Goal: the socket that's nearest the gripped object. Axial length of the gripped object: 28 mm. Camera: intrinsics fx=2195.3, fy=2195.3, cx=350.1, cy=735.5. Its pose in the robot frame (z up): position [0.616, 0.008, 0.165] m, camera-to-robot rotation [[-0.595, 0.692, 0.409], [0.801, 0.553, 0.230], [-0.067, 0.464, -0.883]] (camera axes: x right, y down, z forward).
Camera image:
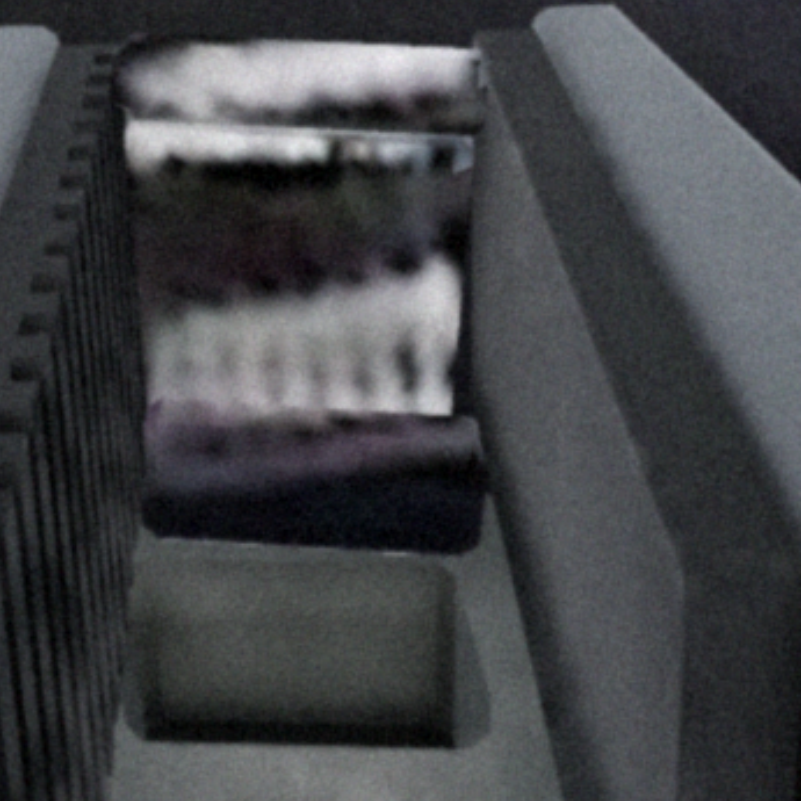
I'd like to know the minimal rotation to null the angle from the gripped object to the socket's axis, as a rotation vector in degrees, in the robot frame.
[0, 3, 3]
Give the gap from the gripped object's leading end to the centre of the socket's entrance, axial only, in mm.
12.3 mm
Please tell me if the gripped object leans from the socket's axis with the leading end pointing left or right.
left
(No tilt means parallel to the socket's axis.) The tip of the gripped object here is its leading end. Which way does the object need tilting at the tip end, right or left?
Right
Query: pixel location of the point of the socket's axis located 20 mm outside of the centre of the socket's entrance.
(284, 388)
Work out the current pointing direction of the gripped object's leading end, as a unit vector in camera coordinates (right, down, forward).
[-0.04, 0.69, 0.72]
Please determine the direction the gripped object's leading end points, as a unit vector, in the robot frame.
[0.80, 0.52, -0.32]
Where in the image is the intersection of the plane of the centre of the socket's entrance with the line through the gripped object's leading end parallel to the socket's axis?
(310, 650)
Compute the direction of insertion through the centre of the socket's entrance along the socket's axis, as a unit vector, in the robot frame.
[0.75, 0.56, -0.36]
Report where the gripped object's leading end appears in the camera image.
(302, 498)
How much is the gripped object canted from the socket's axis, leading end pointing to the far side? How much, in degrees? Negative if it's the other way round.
-2
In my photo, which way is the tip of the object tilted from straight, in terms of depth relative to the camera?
Toward the camera
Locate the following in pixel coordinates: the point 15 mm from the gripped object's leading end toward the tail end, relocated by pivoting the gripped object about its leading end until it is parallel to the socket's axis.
(290, 277)
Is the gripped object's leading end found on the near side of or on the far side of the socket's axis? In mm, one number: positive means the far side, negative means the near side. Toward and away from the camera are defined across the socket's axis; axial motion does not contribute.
-0.1
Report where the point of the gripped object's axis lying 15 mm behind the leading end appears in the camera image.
(309, 270)
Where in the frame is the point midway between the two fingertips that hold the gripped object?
(304, 245)
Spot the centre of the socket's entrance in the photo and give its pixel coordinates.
(300, 649)
